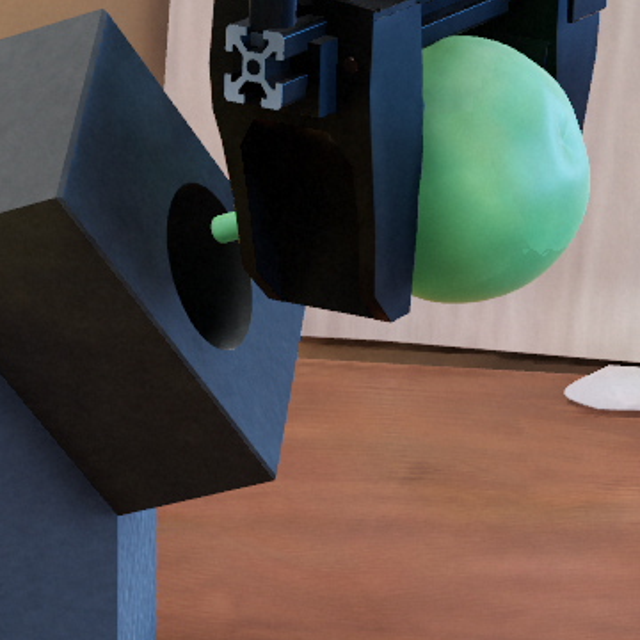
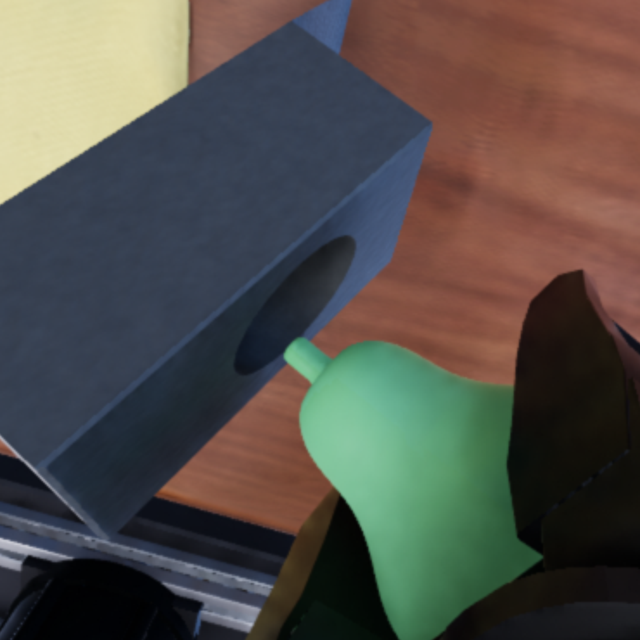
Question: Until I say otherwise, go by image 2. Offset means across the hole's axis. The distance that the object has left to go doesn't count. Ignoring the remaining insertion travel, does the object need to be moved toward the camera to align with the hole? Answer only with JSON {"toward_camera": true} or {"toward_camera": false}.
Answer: {"toward_camera": false}

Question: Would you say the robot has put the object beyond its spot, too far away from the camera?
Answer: No

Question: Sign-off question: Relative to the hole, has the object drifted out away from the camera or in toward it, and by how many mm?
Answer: In toward the camera, 3.2 mm

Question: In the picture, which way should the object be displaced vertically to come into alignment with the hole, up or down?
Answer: Up
